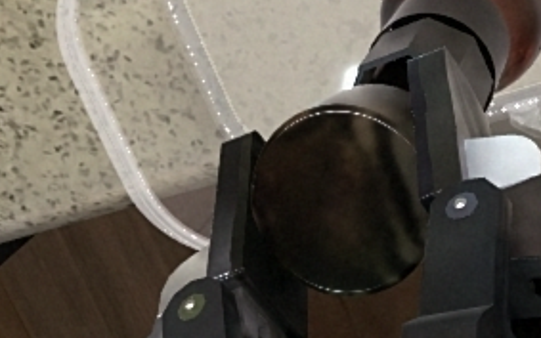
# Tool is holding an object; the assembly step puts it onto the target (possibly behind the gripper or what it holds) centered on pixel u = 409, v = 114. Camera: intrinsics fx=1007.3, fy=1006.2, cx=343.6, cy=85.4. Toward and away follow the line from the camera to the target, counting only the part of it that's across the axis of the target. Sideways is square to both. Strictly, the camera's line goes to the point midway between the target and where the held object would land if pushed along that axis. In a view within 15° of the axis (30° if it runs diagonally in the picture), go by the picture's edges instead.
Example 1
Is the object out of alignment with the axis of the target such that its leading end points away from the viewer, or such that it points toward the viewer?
Away
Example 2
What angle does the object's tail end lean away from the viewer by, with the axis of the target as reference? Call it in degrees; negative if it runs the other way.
-11
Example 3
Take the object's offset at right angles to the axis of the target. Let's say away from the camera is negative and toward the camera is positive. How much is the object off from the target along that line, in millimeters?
-5.9 mm
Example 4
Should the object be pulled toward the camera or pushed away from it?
pulled
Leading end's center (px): x=376, y=171
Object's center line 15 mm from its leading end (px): x=357, y=189
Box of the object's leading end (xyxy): [293, 83, 463, 257]
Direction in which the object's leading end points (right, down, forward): [0.26, -0.13, 0.96]
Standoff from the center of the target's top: 17.8 mm
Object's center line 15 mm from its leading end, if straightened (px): x=357, y=206
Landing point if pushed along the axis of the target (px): x=396, y=136
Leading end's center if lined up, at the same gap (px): x=390, y=148
